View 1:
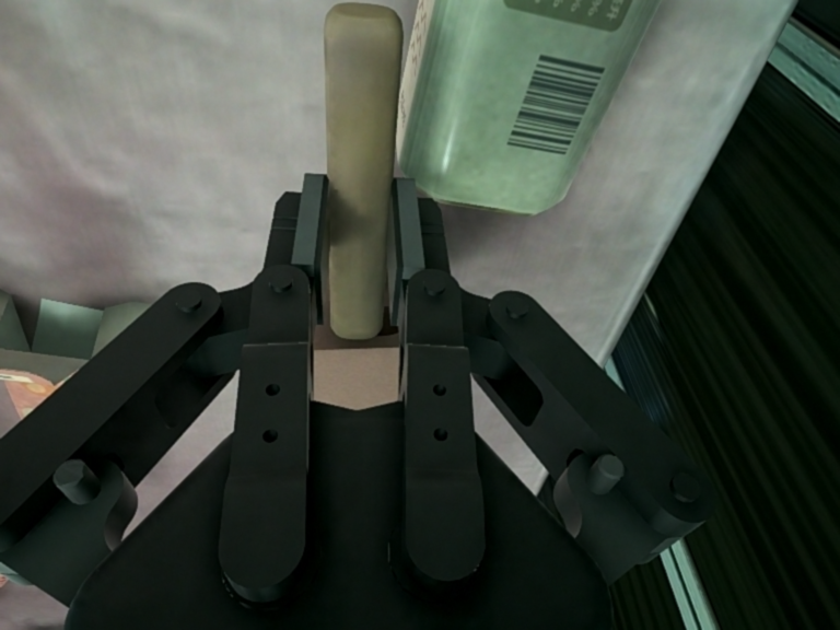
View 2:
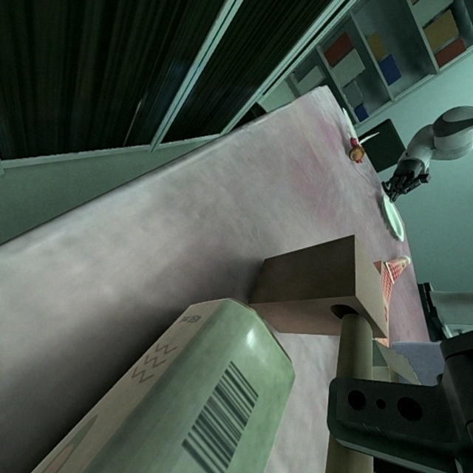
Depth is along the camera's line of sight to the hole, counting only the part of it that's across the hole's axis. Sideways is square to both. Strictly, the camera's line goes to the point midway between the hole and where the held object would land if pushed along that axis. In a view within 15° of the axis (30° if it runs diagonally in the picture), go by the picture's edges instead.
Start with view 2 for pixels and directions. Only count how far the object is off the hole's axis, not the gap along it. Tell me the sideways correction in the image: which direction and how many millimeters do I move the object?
Left, 6 mm
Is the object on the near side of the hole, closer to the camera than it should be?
No
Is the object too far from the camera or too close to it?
Too far from the camera, by 6 mm.
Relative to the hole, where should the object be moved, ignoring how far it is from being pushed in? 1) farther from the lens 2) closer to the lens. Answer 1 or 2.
2
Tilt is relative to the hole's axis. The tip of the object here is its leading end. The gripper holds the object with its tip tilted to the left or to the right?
The tip is tilted to the right.
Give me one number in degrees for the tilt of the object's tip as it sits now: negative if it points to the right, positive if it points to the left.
-3°
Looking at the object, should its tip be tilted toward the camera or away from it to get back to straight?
toward
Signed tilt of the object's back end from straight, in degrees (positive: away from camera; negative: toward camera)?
-6°
